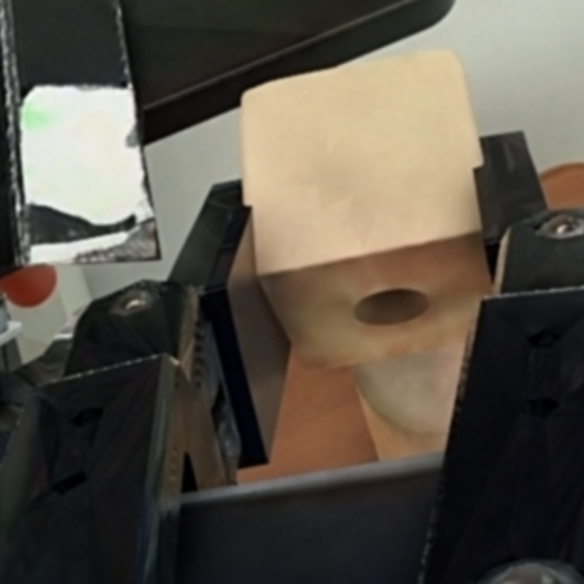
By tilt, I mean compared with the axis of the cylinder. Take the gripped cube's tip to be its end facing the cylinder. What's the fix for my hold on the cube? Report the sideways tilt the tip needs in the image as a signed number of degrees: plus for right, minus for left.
-4°
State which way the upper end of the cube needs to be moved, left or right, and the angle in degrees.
Right, 4 degrees
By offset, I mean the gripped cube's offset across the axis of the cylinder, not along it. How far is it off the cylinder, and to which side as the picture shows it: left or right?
4.4 mm to the left
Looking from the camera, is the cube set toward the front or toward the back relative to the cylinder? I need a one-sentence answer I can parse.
It is set toward the back.
